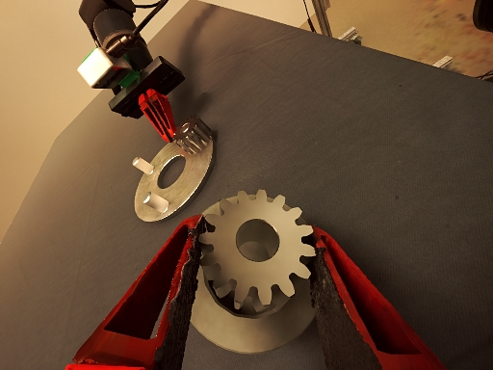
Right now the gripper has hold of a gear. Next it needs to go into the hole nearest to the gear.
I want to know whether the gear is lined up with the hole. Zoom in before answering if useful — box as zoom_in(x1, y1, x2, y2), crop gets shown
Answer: zoom_in(140, 160, 350, 370)
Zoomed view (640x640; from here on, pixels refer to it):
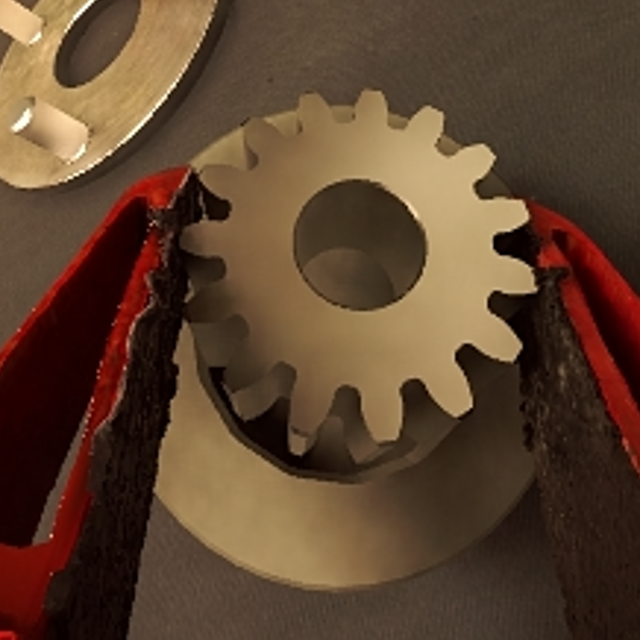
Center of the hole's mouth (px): [340, 313]
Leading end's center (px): [344, 298]
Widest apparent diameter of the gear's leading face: 297 px
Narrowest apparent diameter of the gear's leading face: 284 px
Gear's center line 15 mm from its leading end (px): [352, 268]
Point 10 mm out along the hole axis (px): [343, 305]
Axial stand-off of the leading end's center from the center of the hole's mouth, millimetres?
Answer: Hard to tell from nearly end-on: probably 8 to 21 mm. A side view would help.
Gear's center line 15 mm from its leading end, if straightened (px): [349, 282]
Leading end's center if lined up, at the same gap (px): [343, 304]
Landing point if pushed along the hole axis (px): [340, 308]
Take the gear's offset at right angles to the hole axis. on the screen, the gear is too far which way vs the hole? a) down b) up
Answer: b
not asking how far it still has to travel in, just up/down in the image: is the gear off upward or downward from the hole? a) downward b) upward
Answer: b
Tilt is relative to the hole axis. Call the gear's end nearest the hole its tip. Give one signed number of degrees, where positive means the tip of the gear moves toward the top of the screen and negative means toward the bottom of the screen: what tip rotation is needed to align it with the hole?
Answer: 7.1
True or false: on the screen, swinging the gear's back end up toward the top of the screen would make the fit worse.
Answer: True
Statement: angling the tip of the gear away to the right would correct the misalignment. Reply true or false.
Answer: true
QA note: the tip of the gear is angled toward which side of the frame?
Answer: Left
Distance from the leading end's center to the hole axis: 0.7 mm
